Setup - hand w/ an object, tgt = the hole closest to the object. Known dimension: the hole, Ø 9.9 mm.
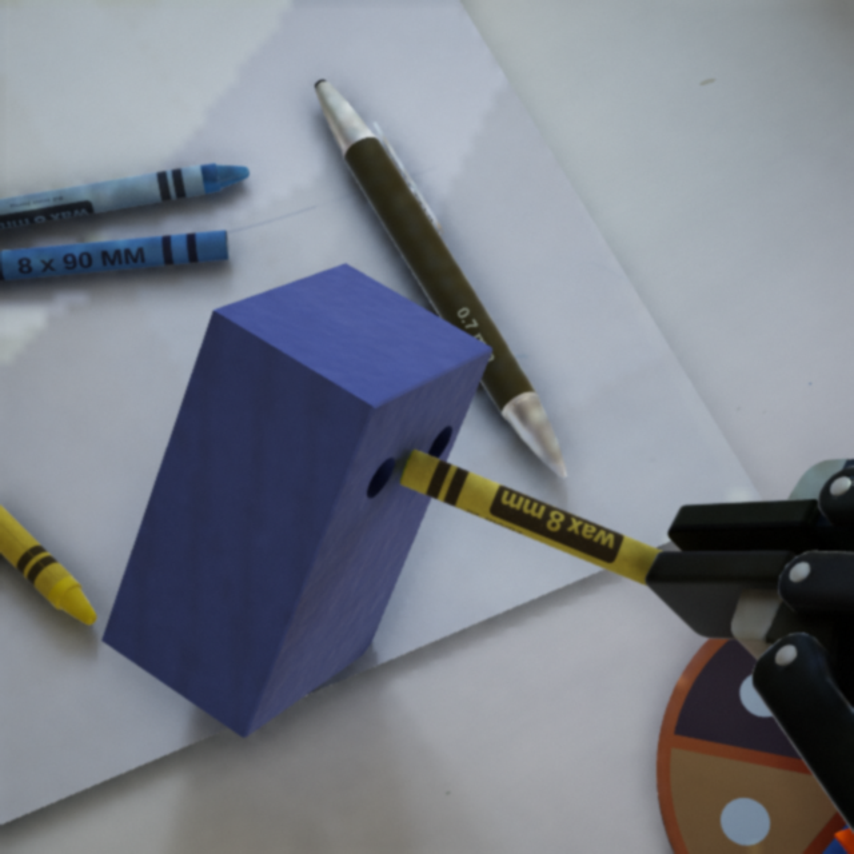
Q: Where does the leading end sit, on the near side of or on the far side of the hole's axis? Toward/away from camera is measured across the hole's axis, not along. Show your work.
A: Leading end at (406, 466), hole at (380, 477)
Gap along the axis ≈ 1.6 mm
Pushed straight in, it lands at (400, 462)
Its miss has a component of 8.4 px to the far side
Scale that way ≈ 1.48 px/mm
Offset = 8.4 / 1.48 = 5.7 mm
Answer: far side
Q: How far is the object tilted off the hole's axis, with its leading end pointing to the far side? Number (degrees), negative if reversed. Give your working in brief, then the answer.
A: If it were straight, the object would be seen about 72° from end-on
It's seen about 86° from end-on
Its tail end leans 86 - 72 = 14° to the far side, so its leading end points to the near side
Answer: -14
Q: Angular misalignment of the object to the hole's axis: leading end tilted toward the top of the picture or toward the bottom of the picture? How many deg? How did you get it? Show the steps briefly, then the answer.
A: Leading end at (406, 466)
50 mm back along its center line: (626, 557)
If it were straight, that would be at (606, 588)
The difference has a component of 38.4 px toward the top of the picture
At about 4.85 px/mm, that's 38.4 / 4.85 = 7.9 mm
Its tail end leans asin(7.9 / 50) = 9° that way, so its leading end points toward the bottom of the picture
Answer: down, 9°
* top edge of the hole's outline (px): (393, 457)
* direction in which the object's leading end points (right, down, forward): [-0.92, -0.38, 0.06]
